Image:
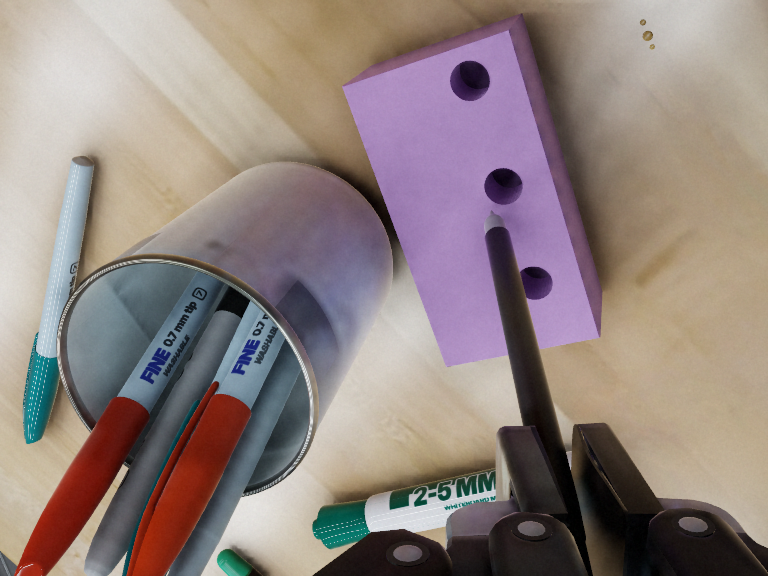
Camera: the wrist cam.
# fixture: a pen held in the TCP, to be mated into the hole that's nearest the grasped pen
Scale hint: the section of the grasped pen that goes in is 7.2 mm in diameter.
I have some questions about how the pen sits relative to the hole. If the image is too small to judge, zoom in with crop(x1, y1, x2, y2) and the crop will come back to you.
crop(420, 140, 550, 270)
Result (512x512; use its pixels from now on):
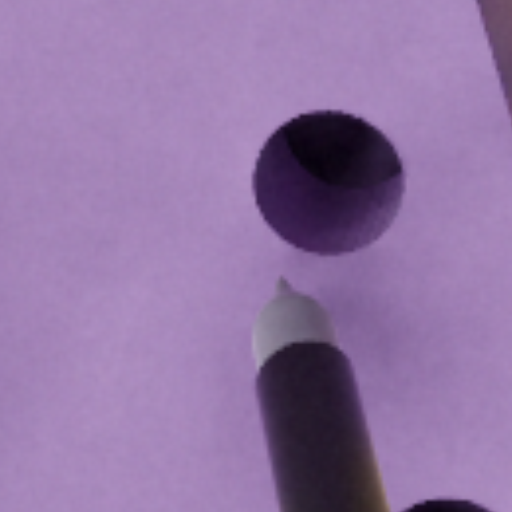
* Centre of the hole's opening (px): (328, 183)
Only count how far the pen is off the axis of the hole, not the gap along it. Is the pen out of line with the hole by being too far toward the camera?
No
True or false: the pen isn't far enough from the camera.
False
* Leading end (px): (281, 280)
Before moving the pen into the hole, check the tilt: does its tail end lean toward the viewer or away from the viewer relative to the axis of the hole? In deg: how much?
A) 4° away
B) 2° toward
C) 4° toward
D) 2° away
A
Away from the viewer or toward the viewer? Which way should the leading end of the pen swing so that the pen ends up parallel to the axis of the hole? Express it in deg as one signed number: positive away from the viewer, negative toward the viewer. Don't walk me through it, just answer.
4
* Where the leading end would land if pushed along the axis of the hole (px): (282, 277)
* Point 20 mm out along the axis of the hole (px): (291, 275)
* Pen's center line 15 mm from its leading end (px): (305, 384)
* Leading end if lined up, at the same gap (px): (327, 186)
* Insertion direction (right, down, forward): [0.25, -0.42, 0.87]
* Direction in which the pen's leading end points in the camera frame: [-0.01, -0.57, 0.82]
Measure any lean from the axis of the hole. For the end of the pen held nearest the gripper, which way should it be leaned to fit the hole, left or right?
left
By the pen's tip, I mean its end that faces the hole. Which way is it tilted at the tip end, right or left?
left
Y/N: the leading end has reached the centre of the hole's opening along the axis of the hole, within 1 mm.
Yes
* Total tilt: 17°
